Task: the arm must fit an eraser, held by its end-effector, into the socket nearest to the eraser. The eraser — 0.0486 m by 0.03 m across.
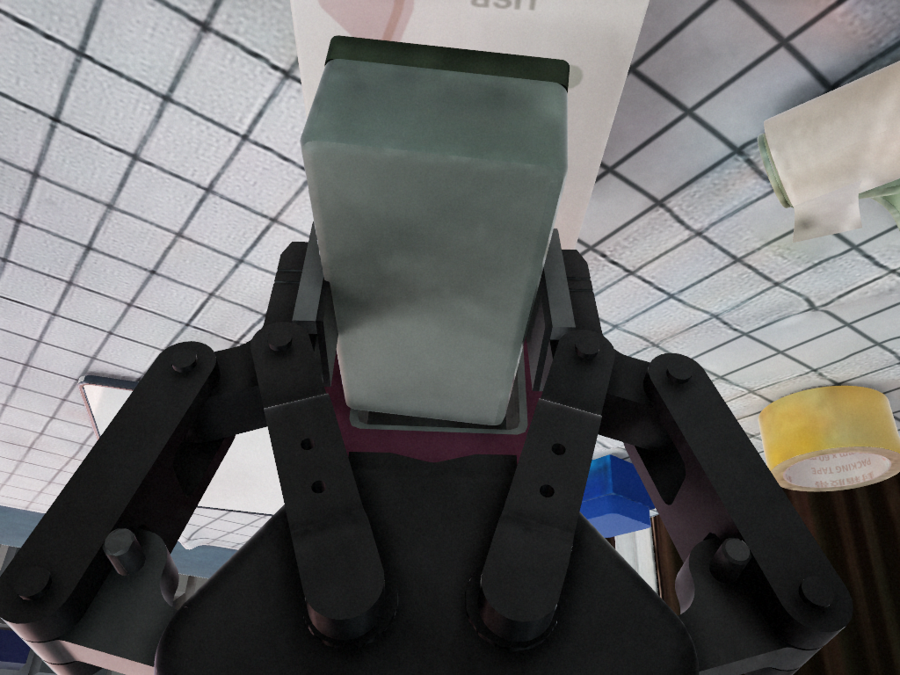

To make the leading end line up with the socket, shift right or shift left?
Right
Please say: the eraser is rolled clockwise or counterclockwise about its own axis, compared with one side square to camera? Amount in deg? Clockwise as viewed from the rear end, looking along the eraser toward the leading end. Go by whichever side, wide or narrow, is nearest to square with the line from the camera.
4.8° clockwise
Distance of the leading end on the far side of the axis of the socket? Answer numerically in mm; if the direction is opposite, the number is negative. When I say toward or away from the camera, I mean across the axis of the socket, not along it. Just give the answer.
1.2
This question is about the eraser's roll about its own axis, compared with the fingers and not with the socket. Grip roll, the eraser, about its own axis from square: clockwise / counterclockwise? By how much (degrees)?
6.0° clockwise
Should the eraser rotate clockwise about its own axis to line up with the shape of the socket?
No
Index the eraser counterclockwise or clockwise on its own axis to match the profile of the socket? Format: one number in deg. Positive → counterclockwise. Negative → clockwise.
4.9
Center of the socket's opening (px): (440, 381)
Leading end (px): (429, 376)
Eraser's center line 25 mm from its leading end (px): (431, 335)
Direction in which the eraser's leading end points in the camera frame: [-0.04, 0.52, 0.86]
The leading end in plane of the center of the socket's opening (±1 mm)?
Yes
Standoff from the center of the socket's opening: 0.5 mm
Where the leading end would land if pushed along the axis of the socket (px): (429, 377)
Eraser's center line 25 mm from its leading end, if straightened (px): (431, 335)
